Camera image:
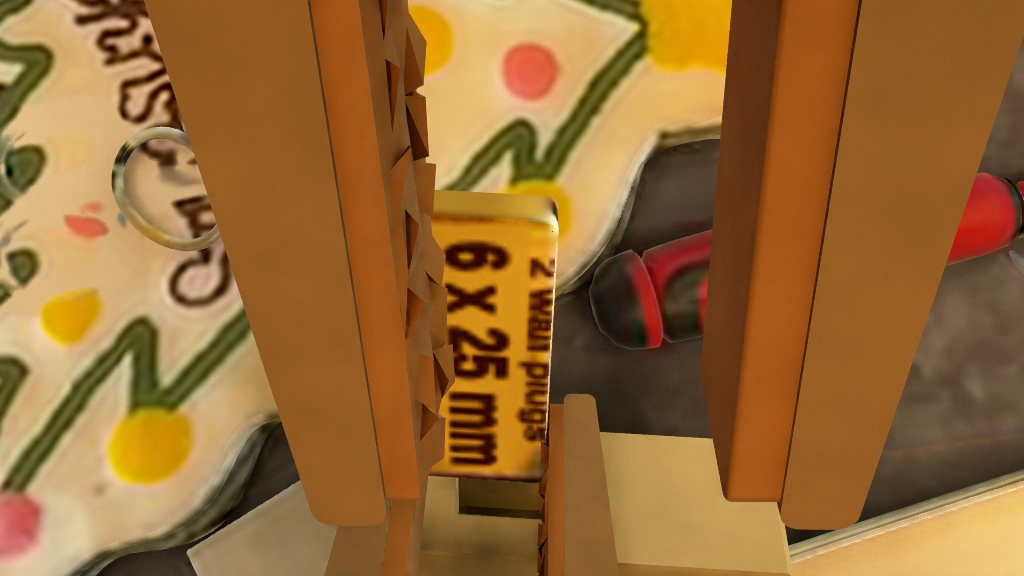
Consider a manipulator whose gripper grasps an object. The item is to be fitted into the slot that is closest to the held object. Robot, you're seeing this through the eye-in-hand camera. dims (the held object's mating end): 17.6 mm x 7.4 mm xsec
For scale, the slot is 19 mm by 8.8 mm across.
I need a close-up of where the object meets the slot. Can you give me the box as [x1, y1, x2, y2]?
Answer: [230, 96, 710, 576]
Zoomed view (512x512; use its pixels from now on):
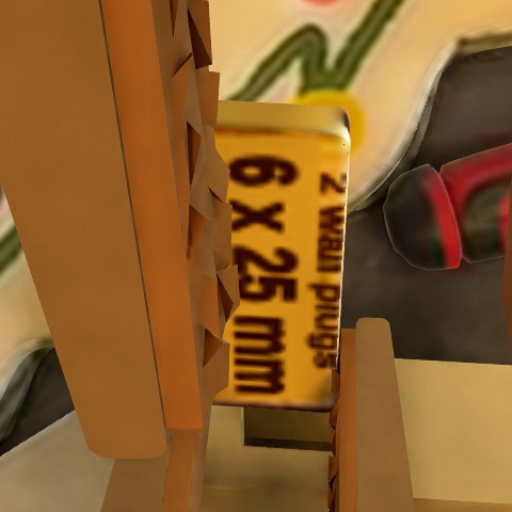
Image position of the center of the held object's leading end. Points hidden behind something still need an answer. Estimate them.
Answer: [270, 393]
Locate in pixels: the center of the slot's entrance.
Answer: [306, 423]
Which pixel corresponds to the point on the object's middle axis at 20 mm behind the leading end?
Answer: [273, 271]
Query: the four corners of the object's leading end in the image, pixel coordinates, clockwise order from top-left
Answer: [208, 371], [335, 379], [334, 416], [201, 408]
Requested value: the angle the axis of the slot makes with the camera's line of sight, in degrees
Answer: 34
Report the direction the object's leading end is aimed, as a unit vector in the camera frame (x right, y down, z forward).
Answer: [-0.04, 0.85, 0.52]
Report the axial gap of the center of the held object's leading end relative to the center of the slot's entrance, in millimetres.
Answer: 9.6
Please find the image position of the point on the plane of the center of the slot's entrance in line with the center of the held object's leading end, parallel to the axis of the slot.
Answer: [270, 434]
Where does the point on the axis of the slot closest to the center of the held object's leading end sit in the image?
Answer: [307, 382]
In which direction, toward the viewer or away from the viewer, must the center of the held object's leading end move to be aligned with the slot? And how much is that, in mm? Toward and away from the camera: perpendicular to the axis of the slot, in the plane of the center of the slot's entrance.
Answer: 1.8 mm away
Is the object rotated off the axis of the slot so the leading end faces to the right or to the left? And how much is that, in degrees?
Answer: 1 degree left
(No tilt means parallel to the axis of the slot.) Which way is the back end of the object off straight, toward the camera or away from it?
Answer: Away from the camera, by 13°.
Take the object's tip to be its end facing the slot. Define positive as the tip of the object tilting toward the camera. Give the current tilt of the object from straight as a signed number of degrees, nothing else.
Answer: 13
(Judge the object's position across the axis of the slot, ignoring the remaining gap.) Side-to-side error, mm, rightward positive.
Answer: -5.1 mm
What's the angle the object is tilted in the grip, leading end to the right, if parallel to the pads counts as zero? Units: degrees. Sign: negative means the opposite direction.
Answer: -1
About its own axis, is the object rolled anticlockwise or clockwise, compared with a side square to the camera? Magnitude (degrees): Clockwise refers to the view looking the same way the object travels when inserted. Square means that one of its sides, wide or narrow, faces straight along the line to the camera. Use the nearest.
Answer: 3 degrees clockwise
